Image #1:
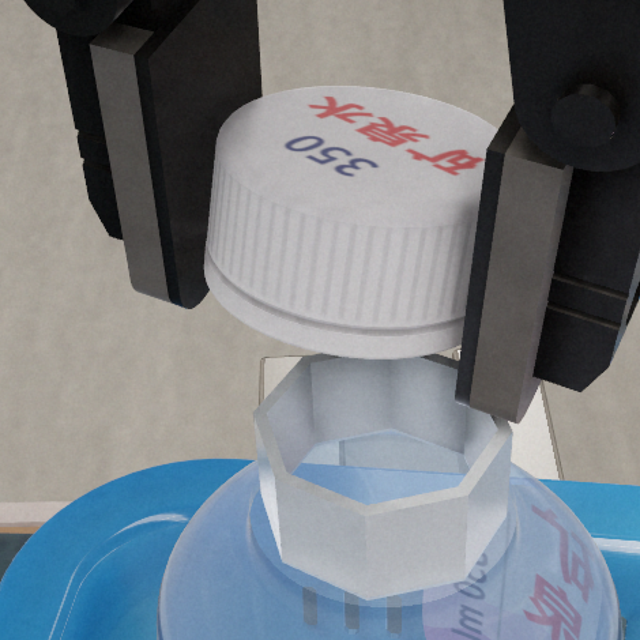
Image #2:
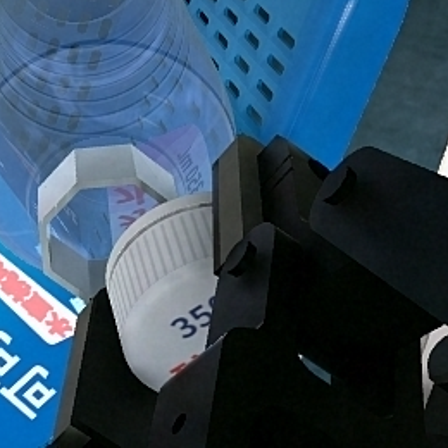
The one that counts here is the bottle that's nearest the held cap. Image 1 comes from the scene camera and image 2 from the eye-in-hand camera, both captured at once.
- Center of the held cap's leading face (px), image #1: (350, 279)
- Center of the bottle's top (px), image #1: (378, 420)
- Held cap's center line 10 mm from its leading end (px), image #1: (362, 199)
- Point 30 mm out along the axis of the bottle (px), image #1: (374, 187)
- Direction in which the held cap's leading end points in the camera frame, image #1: [-0.05, 0.83, 0.55]
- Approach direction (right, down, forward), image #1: [0.13, 0.76, 0.64]
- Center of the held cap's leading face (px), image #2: (199, 265)
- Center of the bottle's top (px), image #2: (112, 242)
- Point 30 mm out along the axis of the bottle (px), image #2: (124, 343)
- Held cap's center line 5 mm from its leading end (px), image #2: (206, 285)
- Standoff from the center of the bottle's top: 8.3 mm
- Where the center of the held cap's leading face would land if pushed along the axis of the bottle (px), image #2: (193, 240)
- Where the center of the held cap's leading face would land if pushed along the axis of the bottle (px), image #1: (352, 336)
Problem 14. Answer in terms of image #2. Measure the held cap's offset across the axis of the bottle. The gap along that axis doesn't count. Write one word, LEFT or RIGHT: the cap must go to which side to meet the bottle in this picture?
LEFT
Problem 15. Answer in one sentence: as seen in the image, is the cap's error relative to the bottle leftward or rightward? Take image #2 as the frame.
Its error is rightward.
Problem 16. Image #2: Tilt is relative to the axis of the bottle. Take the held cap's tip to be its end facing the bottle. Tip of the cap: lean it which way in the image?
Right
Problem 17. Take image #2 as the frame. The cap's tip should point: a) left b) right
b
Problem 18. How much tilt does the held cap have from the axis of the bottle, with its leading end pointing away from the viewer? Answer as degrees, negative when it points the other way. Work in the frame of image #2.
-11
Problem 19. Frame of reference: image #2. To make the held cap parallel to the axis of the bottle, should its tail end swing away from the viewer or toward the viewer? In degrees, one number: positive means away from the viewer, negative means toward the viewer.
-11
